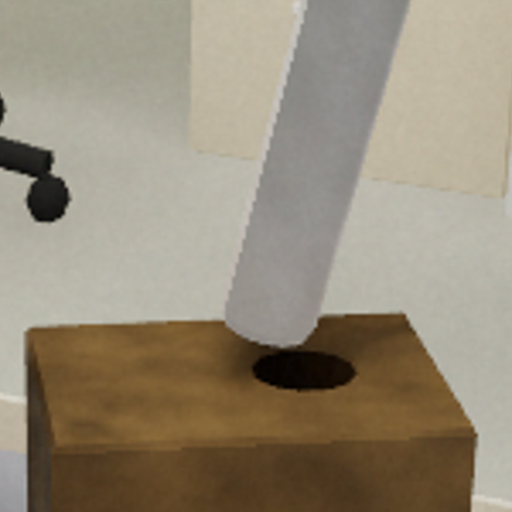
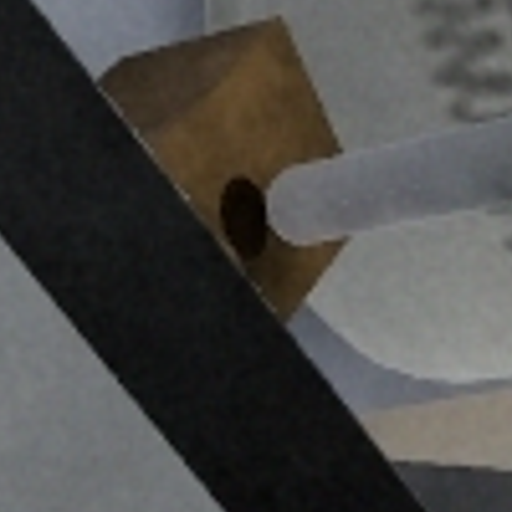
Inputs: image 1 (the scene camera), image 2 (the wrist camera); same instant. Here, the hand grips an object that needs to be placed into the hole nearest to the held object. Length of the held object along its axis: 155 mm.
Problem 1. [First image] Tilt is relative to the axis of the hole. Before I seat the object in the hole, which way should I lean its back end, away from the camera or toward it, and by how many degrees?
Away from the camera, by 3 degrees.
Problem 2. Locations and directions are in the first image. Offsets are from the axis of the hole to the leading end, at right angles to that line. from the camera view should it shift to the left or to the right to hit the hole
to the right
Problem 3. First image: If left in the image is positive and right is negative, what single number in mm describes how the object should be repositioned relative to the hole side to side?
-3.4 mm
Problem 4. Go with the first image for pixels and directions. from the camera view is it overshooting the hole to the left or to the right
to the left
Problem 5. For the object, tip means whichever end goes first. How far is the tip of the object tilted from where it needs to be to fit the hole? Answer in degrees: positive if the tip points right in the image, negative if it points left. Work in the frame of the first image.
-13°
